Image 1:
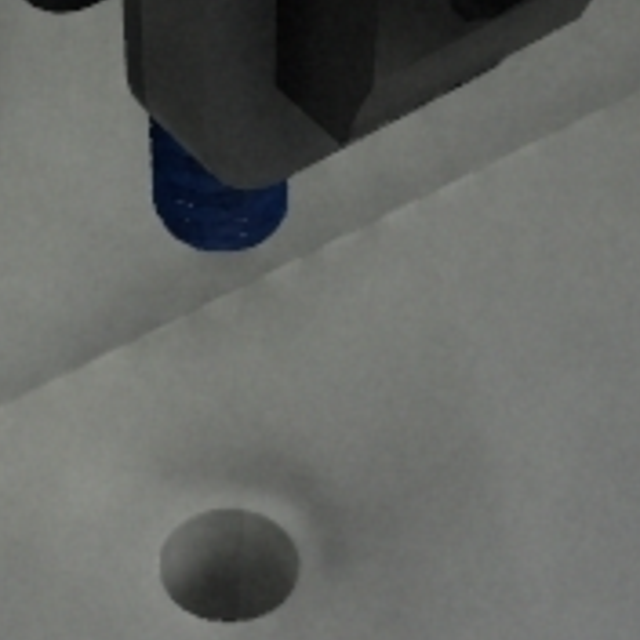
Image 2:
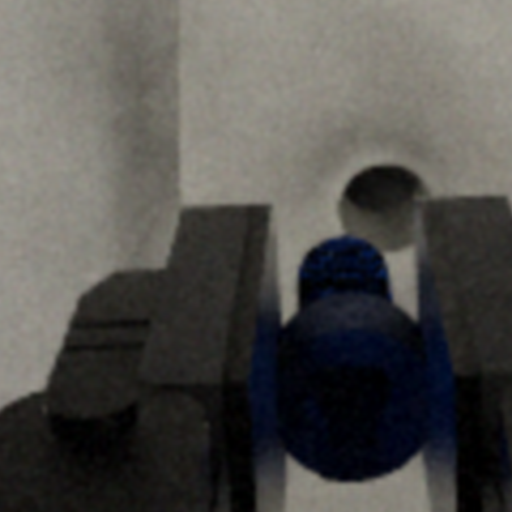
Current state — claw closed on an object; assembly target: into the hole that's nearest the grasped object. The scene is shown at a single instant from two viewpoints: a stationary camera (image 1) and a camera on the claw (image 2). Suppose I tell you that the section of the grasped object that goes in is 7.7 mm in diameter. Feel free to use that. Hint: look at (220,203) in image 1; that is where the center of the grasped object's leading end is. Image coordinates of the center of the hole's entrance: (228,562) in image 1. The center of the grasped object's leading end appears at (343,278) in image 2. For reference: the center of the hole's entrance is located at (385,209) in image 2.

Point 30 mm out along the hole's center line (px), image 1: (228,246)
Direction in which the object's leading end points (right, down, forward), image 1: [0.10, 0.59, 0.80]
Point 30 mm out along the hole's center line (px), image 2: (404,319)
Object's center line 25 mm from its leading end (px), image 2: (353,399)
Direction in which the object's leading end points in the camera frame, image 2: [-0.05, -0.37, 0.93]
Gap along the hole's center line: 27.5 mm
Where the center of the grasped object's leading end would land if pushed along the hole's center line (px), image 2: (334,183)
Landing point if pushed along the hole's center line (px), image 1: (221,493)

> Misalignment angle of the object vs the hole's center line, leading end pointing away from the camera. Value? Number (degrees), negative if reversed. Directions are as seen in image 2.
-0.5

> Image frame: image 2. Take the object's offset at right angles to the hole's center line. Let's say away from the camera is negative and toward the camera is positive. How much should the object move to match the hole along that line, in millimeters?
-3.4 mm

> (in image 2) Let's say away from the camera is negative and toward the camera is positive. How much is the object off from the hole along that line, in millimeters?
+3.4 mm
